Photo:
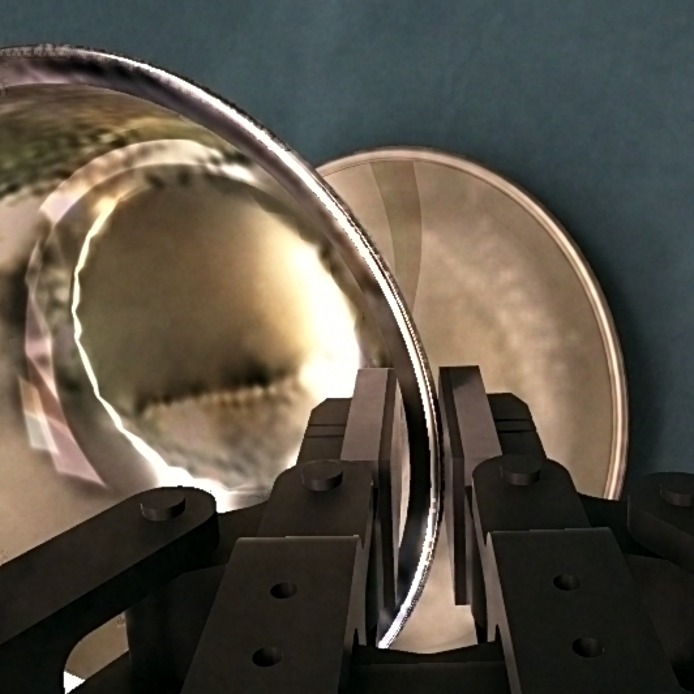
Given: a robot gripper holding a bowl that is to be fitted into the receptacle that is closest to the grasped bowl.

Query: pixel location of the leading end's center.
(216, 339)
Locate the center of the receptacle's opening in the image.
(363, 411)
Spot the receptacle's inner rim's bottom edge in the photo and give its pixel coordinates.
(346, 680)
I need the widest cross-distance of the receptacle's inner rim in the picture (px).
528
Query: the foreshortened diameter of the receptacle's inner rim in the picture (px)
430
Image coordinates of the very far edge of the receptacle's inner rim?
(180, 396)
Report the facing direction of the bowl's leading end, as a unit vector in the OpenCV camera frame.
[0.31, -0.27, 0.91]
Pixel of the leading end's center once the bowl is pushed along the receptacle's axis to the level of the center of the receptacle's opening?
(337, 352)
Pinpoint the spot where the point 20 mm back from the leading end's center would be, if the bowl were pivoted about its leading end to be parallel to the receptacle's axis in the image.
(144, 332)
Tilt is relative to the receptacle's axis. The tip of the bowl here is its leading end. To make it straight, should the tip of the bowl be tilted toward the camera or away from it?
The tip should be tilted 14° toward the camera.
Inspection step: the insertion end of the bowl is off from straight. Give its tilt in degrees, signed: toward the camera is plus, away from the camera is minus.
-14°
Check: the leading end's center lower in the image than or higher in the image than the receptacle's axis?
higher
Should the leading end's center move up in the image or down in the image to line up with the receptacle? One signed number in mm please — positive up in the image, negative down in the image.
-14.3
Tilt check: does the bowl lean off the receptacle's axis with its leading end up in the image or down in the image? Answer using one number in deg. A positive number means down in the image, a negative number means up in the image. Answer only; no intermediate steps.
-23
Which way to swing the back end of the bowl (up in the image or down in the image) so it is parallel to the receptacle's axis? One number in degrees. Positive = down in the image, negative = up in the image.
-23
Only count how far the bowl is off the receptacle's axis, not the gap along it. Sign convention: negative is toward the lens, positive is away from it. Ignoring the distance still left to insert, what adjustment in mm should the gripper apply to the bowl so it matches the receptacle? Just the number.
-9.5
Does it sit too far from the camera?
Yes.
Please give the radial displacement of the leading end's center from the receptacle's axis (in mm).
17.2
